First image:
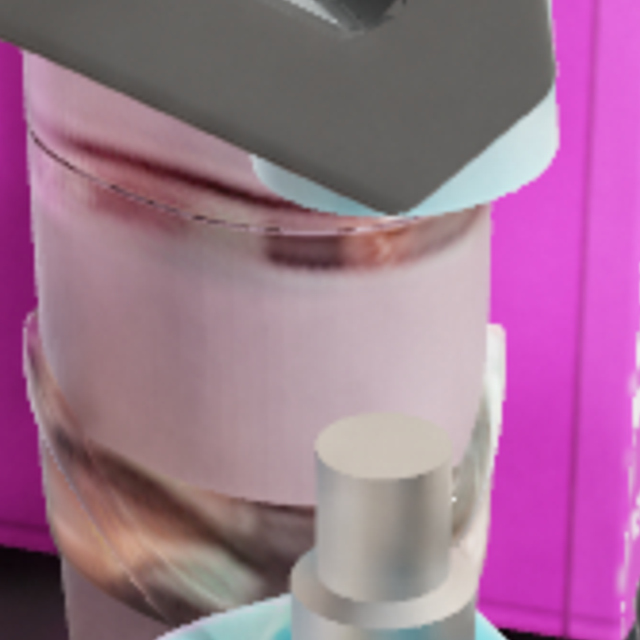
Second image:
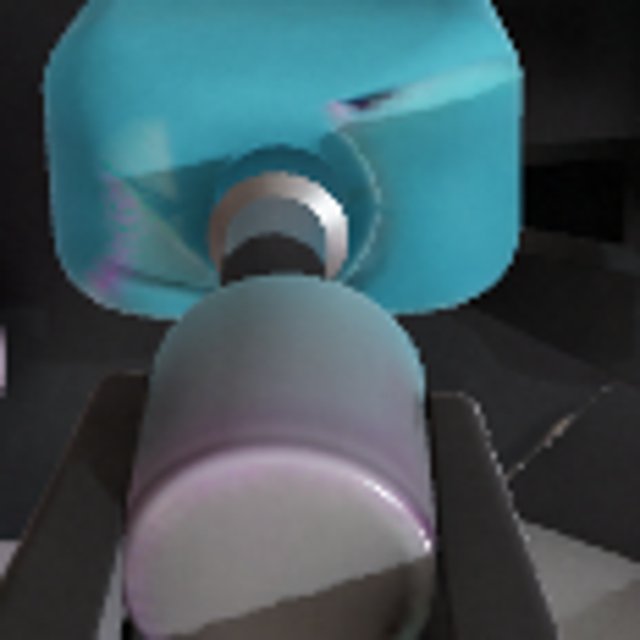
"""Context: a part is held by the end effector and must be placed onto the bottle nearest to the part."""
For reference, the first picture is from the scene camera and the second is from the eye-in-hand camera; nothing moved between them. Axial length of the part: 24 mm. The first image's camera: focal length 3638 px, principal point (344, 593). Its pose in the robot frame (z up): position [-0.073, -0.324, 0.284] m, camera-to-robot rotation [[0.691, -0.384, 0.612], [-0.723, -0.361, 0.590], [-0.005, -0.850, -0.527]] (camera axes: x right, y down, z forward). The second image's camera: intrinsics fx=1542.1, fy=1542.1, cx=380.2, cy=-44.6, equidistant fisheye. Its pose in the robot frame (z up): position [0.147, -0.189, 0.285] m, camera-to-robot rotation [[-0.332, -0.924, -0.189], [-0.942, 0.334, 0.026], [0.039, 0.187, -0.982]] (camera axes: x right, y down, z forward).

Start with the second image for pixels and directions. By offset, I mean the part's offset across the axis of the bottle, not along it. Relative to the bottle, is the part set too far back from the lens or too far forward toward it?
Too far forward toward the lens, 1 mm.
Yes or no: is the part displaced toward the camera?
Yes
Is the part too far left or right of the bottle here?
right
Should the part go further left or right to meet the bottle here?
left
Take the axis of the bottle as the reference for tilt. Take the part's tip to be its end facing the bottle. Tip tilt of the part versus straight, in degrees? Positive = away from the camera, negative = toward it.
-3.7°
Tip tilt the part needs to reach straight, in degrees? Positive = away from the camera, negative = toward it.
+3.7°
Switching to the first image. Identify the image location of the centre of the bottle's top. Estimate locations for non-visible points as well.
(383, 445)
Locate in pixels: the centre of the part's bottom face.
(404, 147)
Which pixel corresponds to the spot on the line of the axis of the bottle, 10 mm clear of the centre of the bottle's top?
(383, 322)
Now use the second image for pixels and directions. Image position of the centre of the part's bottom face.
(287, 395)
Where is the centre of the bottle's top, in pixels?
(274, 283)
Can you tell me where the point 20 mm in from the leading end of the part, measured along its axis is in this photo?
(278, 548)
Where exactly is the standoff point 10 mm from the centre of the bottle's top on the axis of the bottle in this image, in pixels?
(271, 328)
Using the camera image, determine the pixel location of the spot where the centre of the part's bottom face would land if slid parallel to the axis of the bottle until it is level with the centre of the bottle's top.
(292, 276)
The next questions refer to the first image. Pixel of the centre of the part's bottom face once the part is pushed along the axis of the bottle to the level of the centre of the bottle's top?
(403, 453)
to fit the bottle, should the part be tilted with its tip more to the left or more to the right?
left
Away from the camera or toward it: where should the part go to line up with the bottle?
Away from it
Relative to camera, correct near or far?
Far
